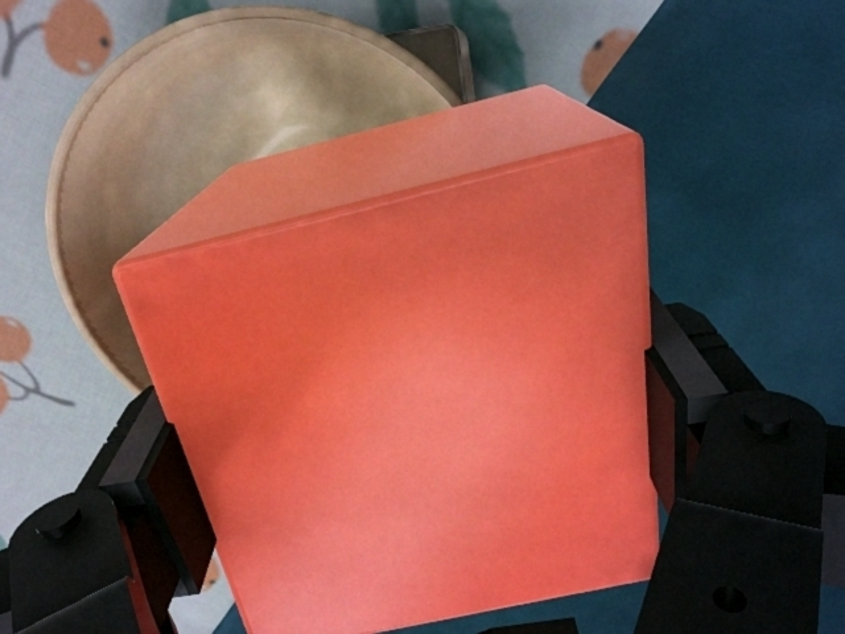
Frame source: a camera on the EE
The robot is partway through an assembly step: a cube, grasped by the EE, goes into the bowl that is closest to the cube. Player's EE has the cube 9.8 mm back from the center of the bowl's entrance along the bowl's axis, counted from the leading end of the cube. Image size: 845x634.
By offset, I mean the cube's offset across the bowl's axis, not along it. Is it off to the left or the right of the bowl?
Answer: right

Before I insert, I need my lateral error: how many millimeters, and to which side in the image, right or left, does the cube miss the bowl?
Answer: 31.4 mm, right

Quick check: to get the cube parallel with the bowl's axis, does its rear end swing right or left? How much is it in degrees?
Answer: left, 1 degree

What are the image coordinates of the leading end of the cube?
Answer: x=414, y=281

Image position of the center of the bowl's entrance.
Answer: x=285, y=263

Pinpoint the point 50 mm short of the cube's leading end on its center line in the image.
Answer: x=415, y=385

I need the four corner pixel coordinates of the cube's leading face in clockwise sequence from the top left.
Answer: x=223, y=142, x=548, y=84, x=576, y=399, x=307, y=440

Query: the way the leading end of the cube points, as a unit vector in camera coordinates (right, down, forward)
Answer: [-0.01, -0.40, 0.91]

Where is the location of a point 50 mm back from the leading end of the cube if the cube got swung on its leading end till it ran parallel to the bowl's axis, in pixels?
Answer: x=411, y=389

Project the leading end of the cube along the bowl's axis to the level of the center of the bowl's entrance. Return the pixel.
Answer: x=415, y=267
